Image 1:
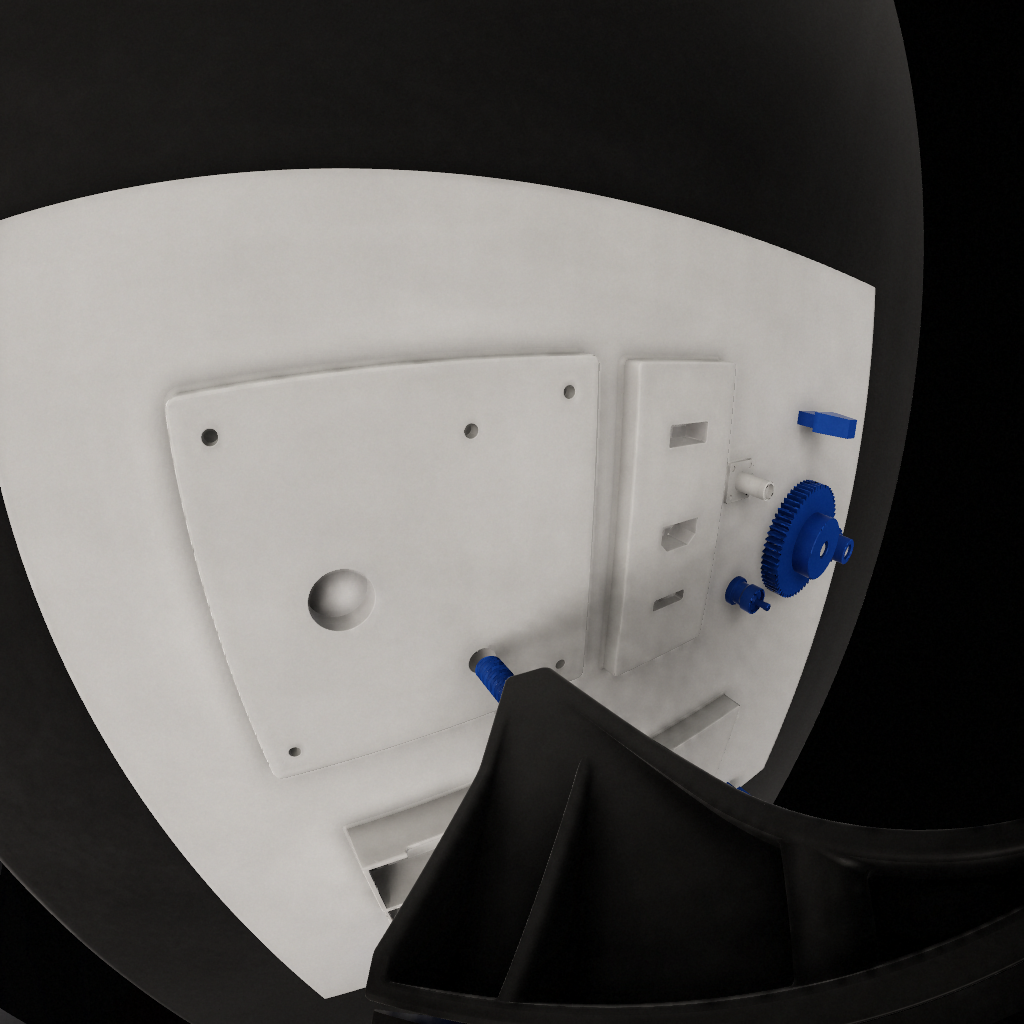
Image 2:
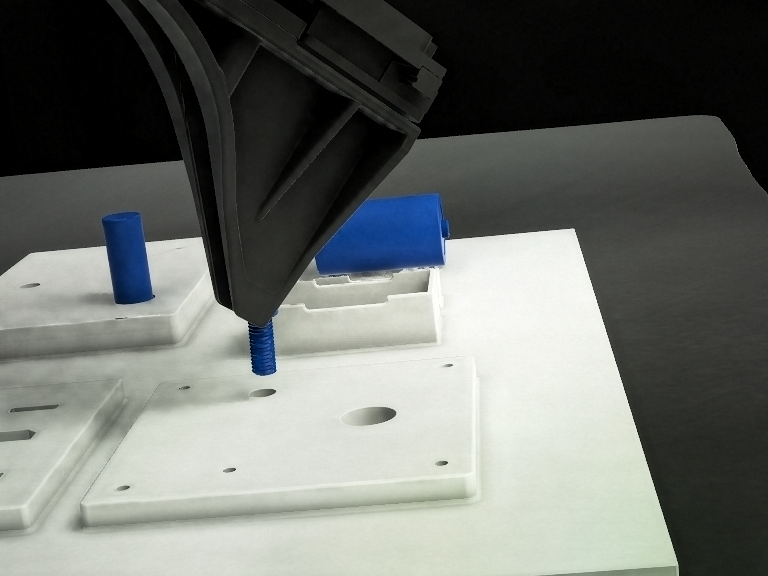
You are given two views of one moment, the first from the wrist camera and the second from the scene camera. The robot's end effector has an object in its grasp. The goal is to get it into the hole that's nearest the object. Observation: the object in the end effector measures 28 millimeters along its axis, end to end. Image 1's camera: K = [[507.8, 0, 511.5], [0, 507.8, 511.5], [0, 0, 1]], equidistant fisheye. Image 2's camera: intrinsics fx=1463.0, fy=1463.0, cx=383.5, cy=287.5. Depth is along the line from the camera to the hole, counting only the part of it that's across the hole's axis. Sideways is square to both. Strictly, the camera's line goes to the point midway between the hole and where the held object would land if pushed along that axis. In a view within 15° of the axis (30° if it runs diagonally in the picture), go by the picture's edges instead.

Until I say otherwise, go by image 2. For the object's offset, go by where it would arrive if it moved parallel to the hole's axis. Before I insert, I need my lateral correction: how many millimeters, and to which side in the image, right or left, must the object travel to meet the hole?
2 mm, left
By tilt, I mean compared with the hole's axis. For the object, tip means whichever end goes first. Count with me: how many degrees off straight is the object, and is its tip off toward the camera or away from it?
7 degrees, away from the camera.
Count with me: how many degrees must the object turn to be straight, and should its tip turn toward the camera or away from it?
7 degrees, toward the camera.
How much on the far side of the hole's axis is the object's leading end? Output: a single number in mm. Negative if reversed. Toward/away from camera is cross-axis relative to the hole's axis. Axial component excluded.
-5
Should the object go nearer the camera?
No
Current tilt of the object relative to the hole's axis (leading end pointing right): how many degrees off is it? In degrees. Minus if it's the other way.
-2
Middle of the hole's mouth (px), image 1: (482, 661)
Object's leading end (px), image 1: (488, 667)
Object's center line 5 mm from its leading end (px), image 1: (495, 675)
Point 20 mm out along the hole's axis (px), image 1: (515, 699)
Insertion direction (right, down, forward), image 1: [-0.49, -0.31, 0.81]
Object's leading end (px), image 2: (264, 371)
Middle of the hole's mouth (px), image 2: (262, 392)
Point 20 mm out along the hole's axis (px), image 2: (254, 335)
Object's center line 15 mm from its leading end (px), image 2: (260, 328)
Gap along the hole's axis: 9 mm
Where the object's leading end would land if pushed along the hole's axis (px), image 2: (267, 396)
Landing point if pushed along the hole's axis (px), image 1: (474, 651)
